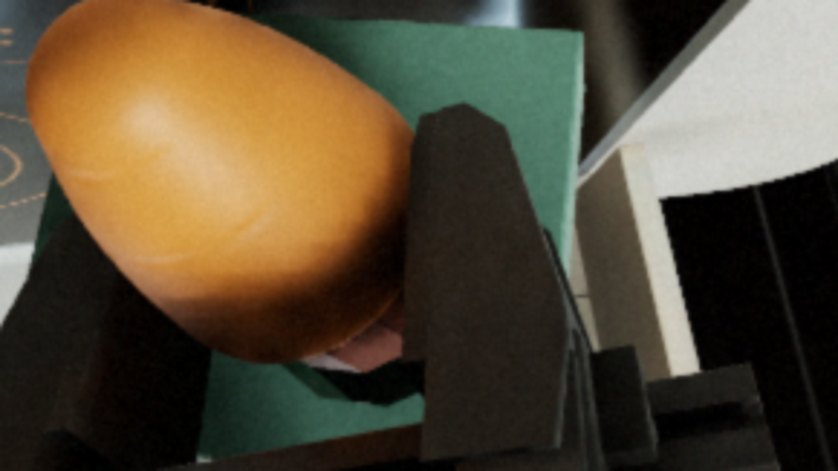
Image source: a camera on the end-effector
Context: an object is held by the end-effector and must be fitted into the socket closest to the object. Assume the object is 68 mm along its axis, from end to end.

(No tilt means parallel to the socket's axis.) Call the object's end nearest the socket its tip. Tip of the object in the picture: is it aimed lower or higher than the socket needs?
lower
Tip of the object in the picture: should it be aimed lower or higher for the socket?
higher
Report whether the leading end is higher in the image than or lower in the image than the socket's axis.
Higher
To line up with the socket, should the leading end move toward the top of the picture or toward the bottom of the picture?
Down
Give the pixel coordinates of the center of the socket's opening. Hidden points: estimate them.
[371, 270]
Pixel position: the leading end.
[358, 260]
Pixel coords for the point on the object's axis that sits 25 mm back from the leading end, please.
[284, 201]
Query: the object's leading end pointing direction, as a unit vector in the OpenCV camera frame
[0.31, 0.43, 0.85]
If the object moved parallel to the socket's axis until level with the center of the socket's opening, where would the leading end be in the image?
[363, 263]
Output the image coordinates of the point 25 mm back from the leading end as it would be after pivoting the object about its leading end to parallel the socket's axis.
[312, 228]
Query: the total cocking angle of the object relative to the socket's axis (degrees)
12
